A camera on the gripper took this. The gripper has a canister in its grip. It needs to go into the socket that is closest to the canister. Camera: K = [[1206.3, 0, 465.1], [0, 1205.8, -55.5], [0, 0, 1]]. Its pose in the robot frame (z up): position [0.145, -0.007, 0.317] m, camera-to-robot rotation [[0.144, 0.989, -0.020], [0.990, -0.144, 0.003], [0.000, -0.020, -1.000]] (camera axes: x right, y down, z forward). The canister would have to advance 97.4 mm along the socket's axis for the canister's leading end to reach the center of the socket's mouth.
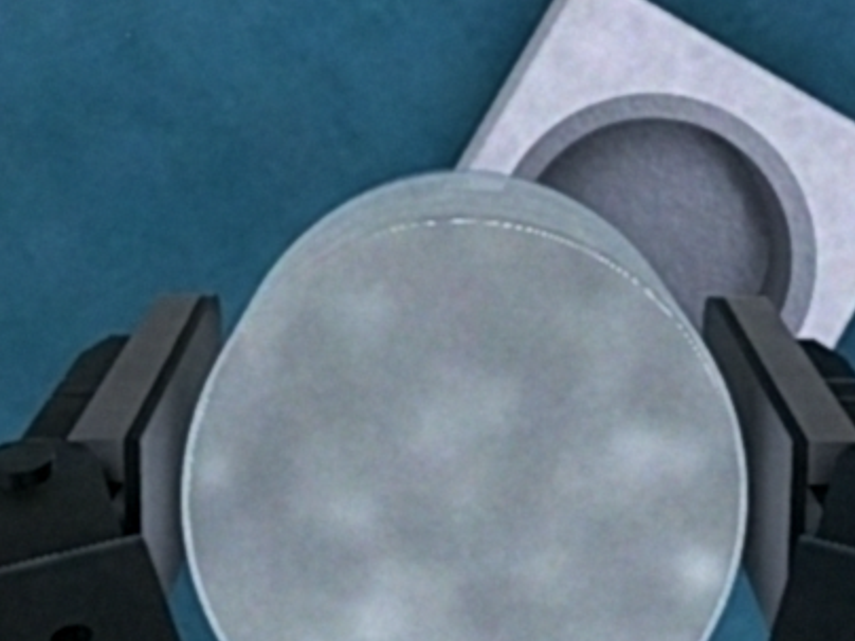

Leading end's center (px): (461, 391)
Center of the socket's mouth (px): (652, 257)
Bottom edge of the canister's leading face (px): (461, 615)
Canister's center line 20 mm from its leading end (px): (464, 456)
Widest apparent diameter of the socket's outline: 282 px
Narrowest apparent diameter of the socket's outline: 278 px
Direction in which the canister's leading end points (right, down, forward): [-0.02, 0.02, 1.00]
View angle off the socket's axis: 16°
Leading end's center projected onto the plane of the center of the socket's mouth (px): (463, 226)
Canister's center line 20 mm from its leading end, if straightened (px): (460, 455)
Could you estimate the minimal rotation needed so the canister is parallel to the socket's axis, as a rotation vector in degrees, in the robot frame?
[1, 0, 0]
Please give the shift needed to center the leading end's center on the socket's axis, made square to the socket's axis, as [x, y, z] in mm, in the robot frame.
[12.0, 37.7, 0.0]
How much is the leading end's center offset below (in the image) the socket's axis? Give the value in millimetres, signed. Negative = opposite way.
-6.4
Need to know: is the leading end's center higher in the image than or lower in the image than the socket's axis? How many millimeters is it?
6.4 mm higher
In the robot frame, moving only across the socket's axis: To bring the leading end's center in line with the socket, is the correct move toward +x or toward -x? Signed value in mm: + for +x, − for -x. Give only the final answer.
+12.0
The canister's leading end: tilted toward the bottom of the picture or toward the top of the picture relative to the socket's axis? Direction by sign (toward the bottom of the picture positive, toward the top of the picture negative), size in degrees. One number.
0
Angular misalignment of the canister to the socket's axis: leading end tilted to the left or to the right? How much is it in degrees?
1° left
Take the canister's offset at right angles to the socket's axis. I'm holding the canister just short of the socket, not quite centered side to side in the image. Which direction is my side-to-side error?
Leftward.
